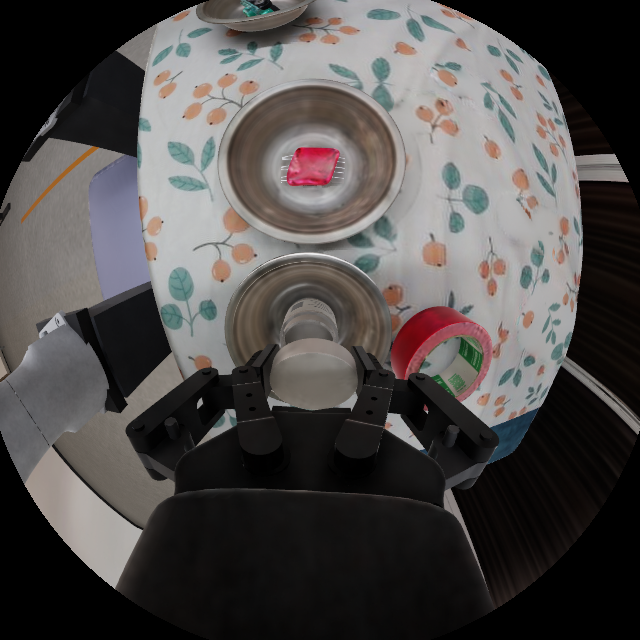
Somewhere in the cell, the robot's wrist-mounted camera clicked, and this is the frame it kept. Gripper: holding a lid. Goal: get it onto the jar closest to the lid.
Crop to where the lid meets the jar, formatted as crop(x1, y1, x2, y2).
crop(230, 290, 380, 440)
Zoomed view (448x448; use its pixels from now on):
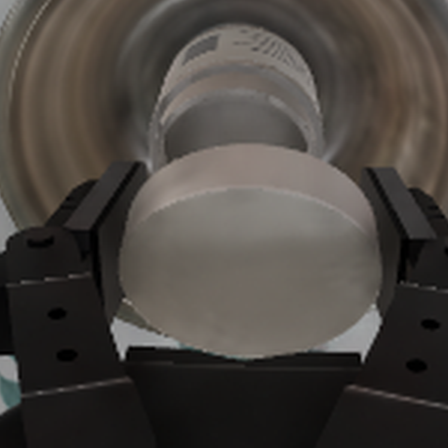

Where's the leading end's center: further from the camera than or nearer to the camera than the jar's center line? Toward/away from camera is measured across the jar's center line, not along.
nearer

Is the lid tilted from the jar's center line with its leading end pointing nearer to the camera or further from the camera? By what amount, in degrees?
nearer, 12.9°
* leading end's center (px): (251, 240)
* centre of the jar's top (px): (234, 166)
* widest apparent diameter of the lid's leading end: 248 px
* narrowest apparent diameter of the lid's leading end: 172 px
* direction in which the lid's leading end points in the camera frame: [0.01, -0.56, 0.83]
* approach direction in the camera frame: [-0.01, -0.36, 0.93]
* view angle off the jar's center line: 27.6°
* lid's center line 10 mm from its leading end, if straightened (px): (250, 268)
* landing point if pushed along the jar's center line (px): (252, 154)
